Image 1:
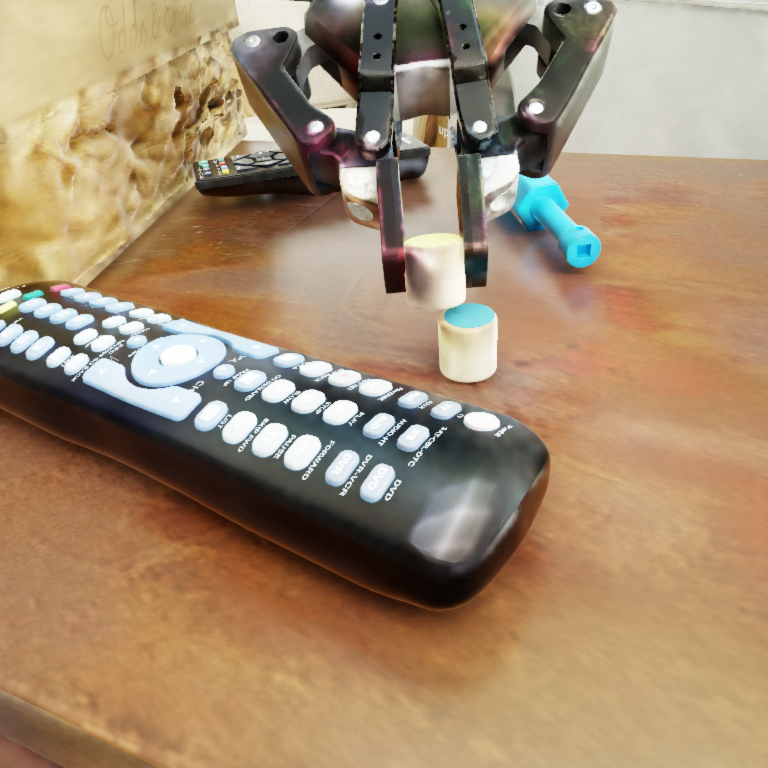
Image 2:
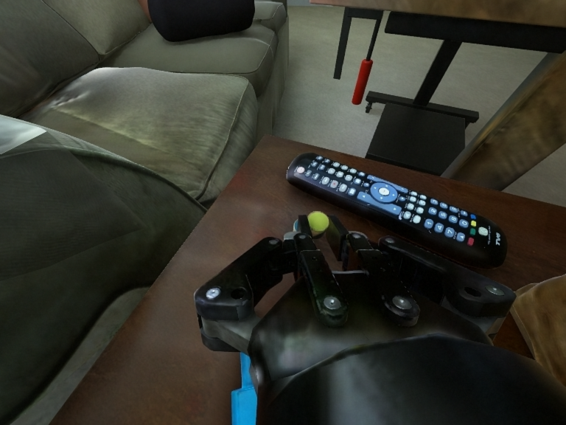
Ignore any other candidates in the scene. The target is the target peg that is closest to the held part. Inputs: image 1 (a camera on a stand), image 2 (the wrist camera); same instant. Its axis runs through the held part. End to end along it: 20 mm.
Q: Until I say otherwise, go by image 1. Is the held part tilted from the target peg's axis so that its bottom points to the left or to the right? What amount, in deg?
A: 1° right
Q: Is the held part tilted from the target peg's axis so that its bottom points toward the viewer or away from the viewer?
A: toward
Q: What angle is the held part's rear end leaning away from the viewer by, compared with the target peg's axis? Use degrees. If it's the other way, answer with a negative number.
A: 8
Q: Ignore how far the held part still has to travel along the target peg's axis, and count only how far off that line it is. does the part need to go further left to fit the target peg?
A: no
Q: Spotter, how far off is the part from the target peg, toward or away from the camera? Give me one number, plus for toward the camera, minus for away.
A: -6 mm
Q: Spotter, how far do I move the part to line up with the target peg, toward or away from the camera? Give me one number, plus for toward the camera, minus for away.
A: +6 mm
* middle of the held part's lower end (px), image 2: (314, 229)
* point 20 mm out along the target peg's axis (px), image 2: (305, 212)
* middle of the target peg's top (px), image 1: (467, 316)
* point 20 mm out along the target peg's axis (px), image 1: (466, 254)
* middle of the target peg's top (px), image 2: (303, 225)
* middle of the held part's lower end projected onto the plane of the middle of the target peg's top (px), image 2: (314, 231)
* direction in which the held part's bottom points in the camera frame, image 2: [-0.02, 0.45, 0.89]
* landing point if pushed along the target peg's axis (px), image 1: (436, 308)
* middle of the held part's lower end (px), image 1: (436, 301)
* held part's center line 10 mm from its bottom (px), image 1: (434, 270)
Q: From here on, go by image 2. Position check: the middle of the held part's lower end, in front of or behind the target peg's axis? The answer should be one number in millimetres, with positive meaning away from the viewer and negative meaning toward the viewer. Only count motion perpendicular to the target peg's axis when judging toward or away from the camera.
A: -4
